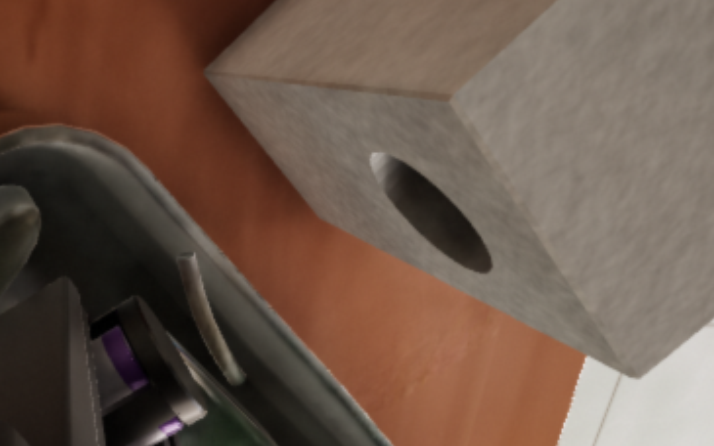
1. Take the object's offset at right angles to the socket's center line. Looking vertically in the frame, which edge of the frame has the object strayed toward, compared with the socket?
The top edge
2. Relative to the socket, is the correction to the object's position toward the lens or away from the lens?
Away from the lens
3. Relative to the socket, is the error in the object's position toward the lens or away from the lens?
Toward the lens
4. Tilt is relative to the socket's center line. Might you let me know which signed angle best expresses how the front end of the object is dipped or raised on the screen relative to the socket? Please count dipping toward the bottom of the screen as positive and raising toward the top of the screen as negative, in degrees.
+11°
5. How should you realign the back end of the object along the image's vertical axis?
Tilt it down
